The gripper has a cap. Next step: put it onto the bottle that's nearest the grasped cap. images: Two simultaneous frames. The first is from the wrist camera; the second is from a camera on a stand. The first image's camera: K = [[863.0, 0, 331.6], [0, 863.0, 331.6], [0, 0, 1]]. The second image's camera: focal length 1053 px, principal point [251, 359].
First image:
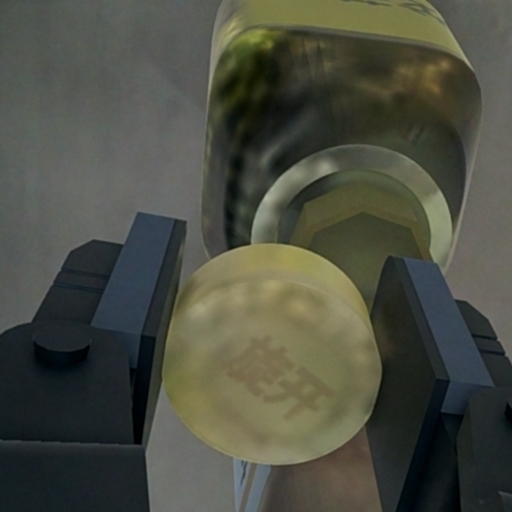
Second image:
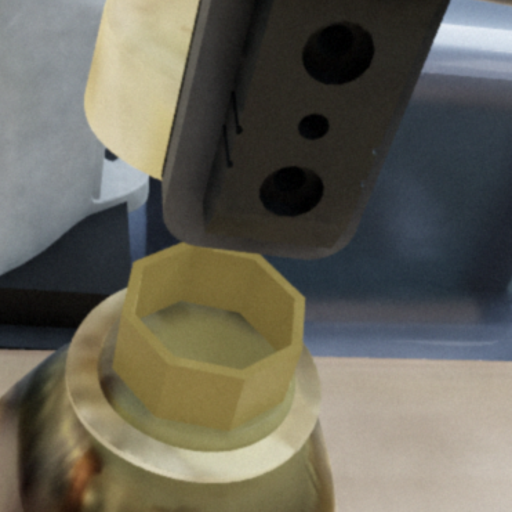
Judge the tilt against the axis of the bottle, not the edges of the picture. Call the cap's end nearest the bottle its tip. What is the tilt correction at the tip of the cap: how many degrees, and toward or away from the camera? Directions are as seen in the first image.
2° toward the camera
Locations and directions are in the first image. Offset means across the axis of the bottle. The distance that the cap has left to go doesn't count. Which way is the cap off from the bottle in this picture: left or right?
left
